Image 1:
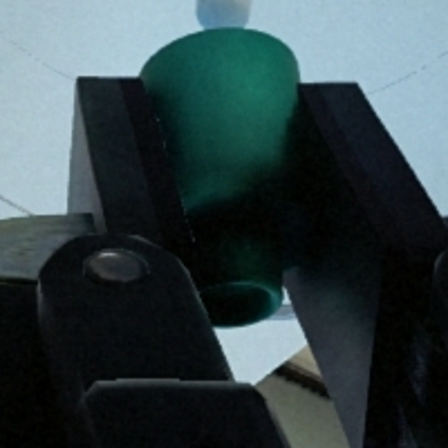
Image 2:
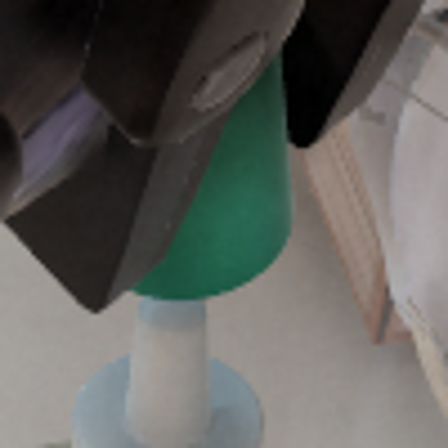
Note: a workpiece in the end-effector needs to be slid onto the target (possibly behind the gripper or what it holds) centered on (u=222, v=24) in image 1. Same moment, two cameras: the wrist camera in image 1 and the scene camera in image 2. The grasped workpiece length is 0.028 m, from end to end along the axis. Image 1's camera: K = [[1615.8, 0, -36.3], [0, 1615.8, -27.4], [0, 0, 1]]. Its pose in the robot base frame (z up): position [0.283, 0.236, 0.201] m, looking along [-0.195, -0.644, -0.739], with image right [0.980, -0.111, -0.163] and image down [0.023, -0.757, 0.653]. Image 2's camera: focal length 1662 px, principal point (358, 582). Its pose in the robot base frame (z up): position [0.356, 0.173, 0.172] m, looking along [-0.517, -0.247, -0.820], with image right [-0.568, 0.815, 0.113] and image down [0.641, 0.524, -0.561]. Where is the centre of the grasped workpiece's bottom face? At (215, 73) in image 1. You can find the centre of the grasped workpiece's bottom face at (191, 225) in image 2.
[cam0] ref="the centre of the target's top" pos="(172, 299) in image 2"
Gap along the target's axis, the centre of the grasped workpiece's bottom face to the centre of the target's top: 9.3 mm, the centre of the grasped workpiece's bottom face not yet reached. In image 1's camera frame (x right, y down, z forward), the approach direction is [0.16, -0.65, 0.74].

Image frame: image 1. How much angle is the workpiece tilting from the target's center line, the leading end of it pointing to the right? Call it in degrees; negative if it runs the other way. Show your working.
Leading end at (215, 73)
20 mm back along its center line: (226, 237)
If it were straight, that would be at (205, 216)
The difference has a component of 22.3 px to the right
At about 10.3 px/mm, that's 22.3 / 10.3 = 2.2 mm
Its back end leans asin(2.2 / 20) = 6° that way, so its leading end points to the left
Final answer: -6
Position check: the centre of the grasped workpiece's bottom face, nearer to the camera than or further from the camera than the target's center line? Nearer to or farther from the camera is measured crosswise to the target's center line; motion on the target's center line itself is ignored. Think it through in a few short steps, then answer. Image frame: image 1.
Image 1: leading end at (215, 73), target at (222, 24)
Image 2: leading end at (191, 225), target at (172, 299)
Let g be the gap along the axis, d the offset away from image 1's camera, and s the offset to the right in image 1
s ≈ -0.4 mm
In image 1 it looks 5.2 mm out along the axis: 0.68 g + 0.73 d = 5.2
In image 2 it looks 1.4 mm across the axis (right is positive): -0.76 d - 0.65 s = 1.4
Solving: g = 9.3 mm, d = -1.5 mm
Final answer: Nearer
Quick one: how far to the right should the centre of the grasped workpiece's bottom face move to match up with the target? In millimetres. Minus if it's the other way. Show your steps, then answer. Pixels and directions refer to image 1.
Leading end at (215, 73), target at (222, 24)
Gap along the axis ≈ 9.3 mm
Pushed straight on, it lands at (219, 14)
Its miss has a component of 3.5 px to the left
Scale that way ≈ 9.08 px/mm
Offset = 3.5 / 9.08 = 0.4 mm
Final answer: 0.4
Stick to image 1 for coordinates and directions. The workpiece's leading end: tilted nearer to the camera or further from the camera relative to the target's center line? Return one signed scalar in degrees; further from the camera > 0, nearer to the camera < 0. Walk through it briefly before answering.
If it were straight, the workpiece would be seen about 44° from end-on
It's seen about 54° from end-on
Its back end leans 54 - 44 = 10° further from the camera, so its leading end points nearer to the camera
Final answer: -10
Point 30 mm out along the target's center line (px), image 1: (208, 231)
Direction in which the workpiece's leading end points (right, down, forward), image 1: [0.04, -0.77, 0.63]
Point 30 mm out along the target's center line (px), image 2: (180, 2)
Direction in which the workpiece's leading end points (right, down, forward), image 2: [0.09, 0.58, 0.81]
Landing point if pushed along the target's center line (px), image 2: (188, 305)
